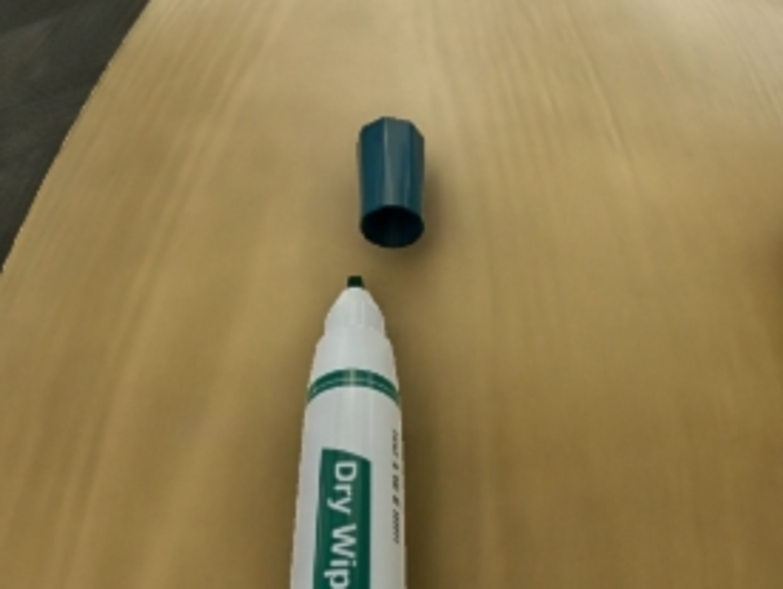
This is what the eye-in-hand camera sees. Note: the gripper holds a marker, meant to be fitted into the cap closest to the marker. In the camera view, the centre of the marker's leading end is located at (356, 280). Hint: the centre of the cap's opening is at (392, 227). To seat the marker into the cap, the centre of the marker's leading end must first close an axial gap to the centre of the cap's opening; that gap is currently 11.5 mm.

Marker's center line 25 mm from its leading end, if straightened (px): (353, 368)
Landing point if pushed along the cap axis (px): (357, 245)
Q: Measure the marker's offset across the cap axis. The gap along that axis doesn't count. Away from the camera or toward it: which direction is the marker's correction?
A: Toward the camera.
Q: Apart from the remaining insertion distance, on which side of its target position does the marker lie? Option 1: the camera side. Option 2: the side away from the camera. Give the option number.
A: 2
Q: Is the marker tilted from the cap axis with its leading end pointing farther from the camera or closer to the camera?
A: Farther
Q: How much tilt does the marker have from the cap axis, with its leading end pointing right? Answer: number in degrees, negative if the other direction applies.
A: -1
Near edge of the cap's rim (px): (392, 206)
